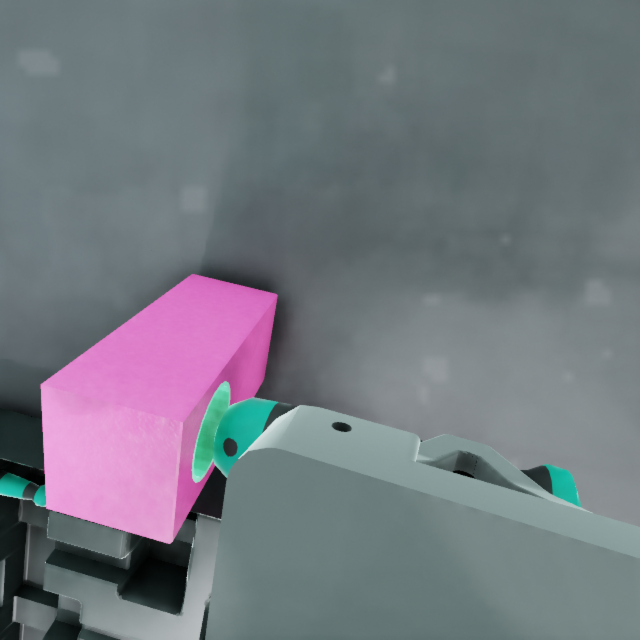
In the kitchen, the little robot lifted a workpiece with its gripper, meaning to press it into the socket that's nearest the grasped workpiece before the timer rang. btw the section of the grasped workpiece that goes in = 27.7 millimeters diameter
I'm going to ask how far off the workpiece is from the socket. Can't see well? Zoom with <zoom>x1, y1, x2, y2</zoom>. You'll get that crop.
<zoom>150, 350, 330, 530</zoom>
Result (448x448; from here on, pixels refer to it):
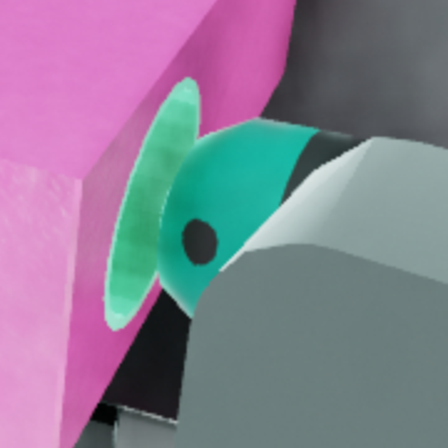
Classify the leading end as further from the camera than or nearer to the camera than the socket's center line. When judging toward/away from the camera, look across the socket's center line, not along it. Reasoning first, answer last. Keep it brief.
Leading end at (175, 207), socket at (155, 201)
Gap along the axis ≈ 2.1 mm
Pushed straight in, it lands at (160, 203)
Its miss has a component of 4.5 px further from the camera
Scale that way ≈ 1.79 px/mm
Offset = 4.5 / 1.79 = 2.5 mm
Answer: Further
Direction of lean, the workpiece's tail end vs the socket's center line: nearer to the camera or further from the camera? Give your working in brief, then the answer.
If it were straight, the workpiece would be seen about 78° from end-on
It's seen about 72° from end-on
Its tail end leans 78 - 72 = 6° nearer to the camera, so its leading end points further from the camera
Answer: Nearer
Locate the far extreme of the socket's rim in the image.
(179, 207)
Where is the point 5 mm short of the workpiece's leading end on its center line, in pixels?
(211, 216)
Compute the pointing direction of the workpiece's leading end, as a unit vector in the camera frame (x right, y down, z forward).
[-0.97, -0.19, 0.18]
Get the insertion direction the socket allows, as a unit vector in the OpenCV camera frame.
[-0.97, -0.23, 0.08]
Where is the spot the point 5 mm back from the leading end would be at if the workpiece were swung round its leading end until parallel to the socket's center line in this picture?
(212, 217)
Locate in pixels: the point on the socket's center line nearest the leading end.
(171, 205)
